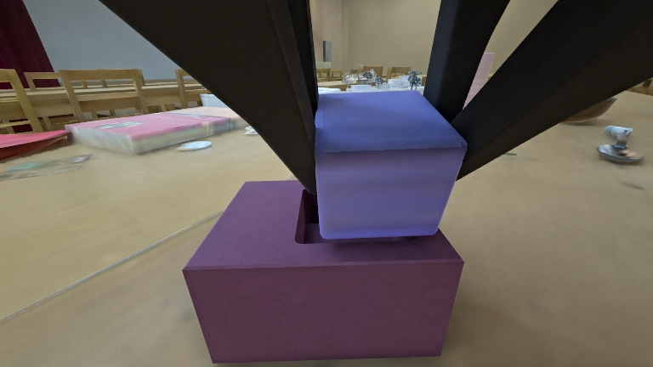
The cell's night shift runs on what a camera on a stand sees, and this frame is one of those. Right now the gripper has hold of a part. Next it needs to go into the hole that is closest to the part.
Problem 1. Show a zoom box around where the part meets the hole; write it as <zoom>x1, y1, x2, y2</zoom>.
<zoom>220, 40, 540, 360</zoom>
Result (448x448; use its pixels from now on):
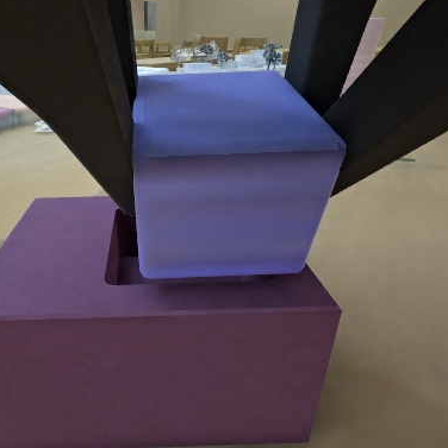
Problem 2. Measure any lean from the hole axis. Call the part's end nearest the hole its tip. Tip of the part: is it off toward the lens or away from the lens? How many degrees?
Away from the lens, 15°
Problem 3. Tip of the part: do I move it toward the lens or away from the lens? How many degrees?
Toward the lens, 15°
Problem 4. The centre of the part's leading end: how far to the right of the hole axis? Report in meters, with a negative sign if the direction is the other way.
0.0058
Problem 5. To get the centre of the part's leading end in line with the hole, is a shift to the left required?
Yes
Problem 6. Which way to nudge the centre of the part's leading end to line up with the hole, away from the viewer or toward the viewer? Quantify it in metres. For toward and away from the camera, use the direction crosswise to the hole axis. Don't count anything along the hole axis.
0.0038 m away
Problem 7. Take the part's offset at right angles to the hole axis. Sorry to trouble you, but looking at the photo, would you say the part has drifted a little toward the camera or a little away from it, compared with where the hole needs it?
toward
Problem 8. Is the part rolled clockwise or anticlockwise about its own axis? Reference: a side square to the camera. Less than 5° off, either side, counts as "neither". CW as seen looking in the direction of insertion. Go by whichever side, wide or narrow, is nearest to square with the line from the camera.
Anticlockwise
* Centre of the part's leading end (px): [208, 222]
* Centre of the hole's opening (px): [181, 237]
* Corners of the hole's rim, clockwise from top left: [115, 207], [233, 204], [277, 280], [103, 285]
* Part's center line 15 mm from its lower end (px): [215, 160]
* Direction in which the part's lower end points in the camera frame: [0.03, 0.78, 0.62]
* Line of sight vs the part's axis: 48°
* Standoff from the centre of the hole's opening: 0.0061 m
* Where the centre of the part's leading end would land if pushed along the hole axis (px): [207, 247]
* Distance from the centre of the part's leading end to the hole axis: 0.0069 m
